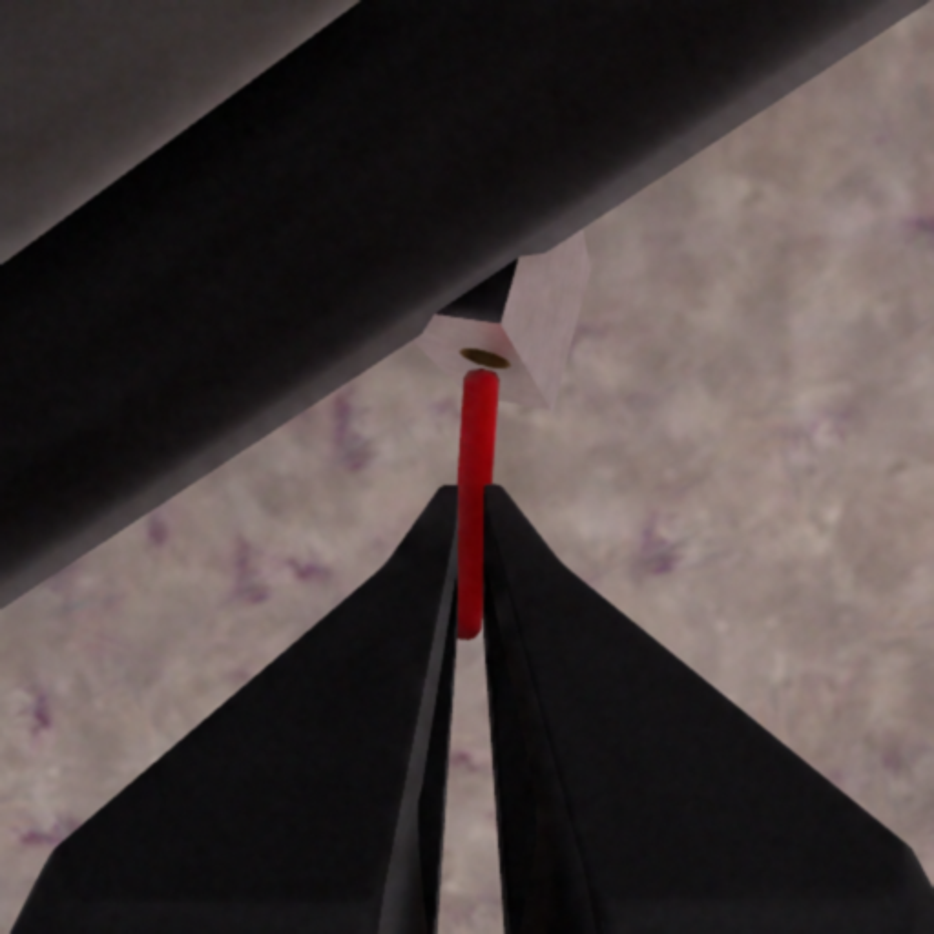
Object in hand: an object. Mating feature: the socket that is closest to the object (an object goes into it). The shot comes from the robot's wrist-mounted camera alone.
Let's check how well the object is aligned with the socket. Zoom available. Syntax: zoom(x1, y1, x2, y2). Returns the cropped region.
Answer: zoom(370, 290, 600, 520)
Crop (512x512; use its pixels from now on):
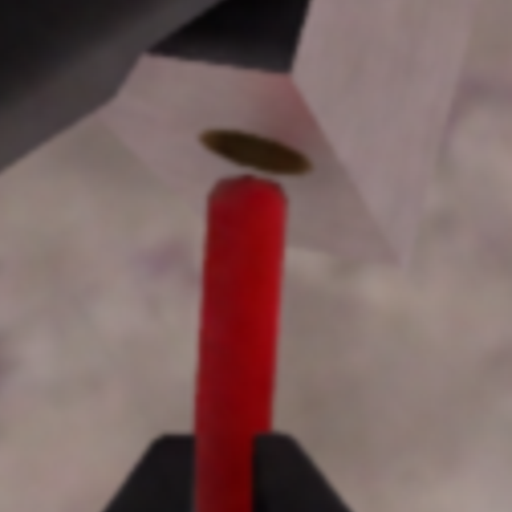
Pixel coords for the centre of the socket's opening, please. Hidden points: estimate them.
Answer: [255, 153]
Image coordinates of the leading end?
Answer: [249, 174]
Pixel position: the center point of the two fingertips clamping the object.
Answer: [223, 494]
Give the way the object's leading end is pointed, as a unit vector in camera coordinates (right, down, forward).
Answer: [0.06, -0.99, -0.15]
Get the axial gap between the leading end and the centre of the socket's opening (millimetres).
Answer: 2.6
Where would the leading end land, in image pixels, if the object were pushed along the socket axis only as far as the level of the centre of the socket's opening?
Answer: [258, 142]
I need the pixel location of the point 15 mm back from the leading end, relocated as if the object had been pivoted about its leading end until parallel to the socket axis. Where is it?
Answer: [197, 358]
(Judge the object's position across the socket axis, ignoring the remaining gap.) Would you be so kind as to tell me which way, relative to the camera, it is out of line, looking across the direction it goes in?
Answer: Toward the camera
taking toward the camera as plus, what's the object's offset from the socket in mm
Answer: +2.9 mm
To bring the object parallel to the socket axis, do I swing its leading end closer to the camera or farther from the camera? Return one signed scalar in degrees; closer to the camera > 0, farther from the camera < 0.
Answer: -15
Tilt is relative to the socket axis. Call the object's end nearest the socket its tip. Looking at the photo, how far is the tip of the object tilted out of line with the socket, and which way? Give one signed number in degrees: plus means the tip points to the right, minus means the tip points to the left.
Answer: -12°
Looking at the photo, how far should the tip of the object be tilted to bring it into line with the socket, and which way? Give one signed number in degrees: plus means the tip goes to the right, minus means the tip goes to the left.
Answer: 12°
